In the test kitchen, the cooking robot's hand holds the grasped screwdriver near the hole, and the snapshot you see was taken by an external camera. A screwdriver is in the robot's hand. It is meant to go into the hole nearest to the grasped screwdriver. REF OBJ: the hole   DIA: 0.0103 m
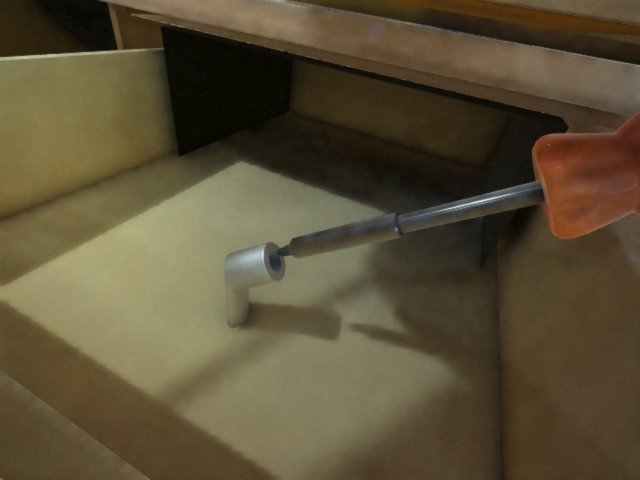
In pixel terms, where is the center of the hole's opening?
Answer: [275, 261]

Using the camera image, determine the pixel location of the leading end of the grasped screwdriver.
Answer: [276, 252]

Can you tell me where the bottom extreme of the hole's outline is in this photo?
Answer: [277, 272]

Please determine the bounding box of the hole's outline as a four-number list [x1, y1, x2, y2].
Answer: [268, 250, 281, 272]

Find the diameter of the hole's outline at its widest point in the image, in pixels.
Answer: 22 px

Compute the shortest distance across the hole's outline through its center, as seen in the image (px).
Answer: 11 px

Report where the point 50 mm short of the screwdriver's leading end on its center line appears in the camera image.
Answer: [376, 229]

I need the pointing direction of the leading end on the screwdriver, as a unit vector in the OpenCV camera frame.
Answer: [-0.83, 0.20, 0.52]

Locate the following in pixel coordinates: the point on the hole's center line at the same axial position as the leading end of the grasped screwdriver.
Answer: [279, 260]

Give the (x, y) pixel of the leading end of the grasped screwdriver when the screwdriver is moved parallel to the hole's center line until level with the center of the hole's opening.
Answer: [272, 253]

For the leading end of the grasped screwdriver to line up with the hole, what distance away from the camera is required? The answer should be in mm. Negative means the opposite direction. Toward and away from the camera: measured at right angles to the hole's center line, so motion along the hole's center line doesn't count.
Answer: 0.3

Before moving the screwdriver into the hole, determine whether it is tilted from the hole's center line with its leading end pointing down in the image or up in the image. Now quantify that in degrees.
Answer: Up, 2°

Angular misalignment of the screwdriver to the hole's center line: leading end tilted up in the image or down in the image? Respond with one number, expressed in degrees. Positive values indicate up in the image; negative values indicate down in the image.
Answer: 2

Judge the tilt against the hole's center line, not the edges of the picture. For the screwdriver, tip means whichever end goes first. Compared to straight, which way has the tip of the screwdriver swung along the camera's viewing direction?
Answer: Away from the camera

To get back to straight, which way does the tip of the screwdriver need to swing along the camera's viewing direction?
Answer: Toward the camera
